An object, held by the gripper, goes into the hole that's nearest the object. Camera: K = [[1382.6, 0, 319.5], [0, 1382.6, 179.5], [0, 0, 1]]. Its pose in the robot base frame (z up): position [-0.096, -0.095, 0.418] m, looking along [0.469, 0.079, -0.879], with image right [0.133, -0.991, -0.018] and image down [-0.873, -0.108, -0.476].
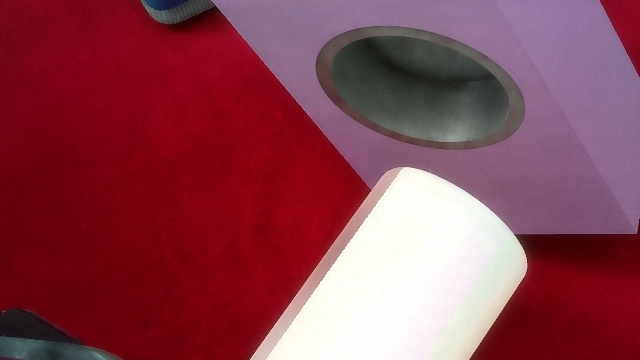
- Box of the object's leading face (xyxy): [384, 164, 529, 276]
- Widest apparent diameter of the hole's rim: 184 px
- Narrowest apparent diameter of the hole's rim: 97 px

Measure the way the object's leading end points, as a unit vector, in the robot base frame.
[0.89, -0.45, 0.05]
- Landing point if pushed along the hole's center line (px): [474, 148]

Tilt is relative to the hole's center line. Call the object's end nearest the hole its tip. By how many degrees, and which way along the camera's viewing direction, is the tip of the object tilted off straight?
4° toward the camera

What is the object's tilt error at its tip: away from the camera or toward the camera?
The tip is off by 4° toward the camera.
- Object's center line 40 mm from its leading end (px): [378, 333]

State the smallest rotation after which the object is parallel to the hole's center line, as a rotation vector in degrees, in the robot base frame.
[0, 3, 19]

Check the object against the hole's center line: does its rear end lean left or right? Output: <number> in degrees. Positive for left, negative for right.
19

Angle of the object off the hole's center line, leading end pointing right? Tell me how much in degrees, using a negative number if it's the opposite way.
19

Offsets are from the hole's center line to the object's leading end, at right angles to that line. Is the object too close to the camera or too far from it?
Too far

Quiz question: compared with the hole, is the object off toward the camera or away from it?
Away from it

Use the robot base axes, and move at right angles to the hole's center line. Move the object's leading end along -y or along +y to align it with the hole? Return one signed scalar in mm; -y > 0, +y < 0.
-17.5

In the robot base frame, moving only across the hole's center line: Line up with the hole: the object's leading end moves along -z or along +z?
+z
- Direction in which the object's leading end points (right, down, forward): [0.56, -0.75, 0.34]
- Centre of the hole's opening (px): [419, 91]
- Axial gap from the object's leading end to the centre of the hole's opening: 24.6 mm
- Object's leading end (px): [455, 221]
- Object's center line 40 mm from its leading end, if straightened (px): [423, 349]
